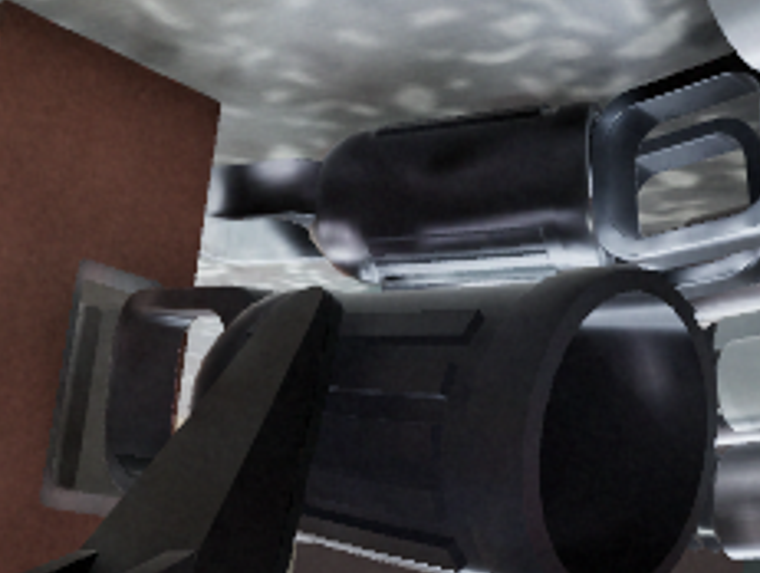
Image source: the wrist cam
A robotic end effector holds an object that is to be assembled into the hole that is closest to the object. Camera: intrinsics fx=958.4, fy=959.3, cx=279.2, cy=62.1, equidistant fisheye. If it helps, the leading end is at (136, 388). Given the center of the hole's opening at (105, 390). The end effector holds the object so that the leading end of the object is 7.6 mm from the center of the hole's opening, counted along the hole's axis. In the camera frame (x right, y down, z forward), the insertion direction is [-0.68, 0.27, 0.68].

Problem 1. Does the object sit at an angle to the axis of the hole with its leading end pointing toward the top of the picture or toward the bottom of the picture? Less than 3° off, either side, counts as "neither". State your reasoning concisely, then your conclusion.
Leading end at (136, 388)
50 mm back along its center line: (369, 426)
If it were straight, that would be at (410, 376)
The difference has a component of 46.7 px toward the bottom of the picture
At about 9.6 px/mm, that's 46.7 / 9.6 = 4.9 mm
Its rear end leans asin(4.9 / 50) = 6° that way, so its leading end points toward the top of the picture
So: Up
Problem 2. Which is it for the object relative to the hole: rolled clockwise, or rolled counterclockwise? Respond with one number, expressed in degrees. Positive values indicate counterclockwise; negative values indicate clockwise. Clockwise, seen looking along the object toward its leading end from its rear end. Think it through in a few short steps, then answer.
Across its leading end, its midline runs from (130, 461) to (143, 315)
Matched to the hole, that would run from (121, 460) to (152, 317)
So it's rolled about 7° counterclockwise
So: +7
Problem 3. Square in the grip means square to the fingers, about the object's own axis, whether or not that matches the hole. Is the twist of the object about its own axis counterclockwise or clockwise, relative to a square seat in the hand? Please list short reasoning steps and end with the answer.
Across its leading end, its midline runs from (130, 461) to (143, 315)
Square in the fingers, that would run from (100, 452) to (171, 327)
So it's rolled about 27° counterclockwise
So: Counterclockwise
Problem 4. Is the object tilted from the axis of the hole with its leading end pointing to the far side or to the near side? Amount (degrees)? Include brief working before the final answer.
Leading end at (136, 388)
50 mm back along its center line: (369, 426)
If it were straight, that would be at (410, 376)
The difference has a component of 39.1 px to the near side
At about 6.38 px/mm, that's 39.1 / 6.38 = 6.1 mm
Its rear end leans asin(6.1 / 50) = 7° that way, so its leading end points to the far side
So: 7° to the far side
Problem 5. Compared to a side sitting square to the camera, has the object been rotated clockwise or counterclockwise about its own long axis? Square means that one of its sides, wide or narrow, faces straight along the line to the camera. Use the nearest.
Counterclockwise
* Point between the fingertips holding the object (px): (421, 376)
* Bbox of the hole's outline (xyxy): [50, 278, 157, 499]
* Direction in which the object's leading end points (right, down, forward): [-0.59, 0.20, 0.78]
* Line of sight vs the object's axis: 28°
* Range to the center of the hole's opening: 14.6 cm
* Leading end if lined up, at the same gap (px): (134, 390)
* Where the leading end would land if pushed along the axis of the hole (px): (108, 389)
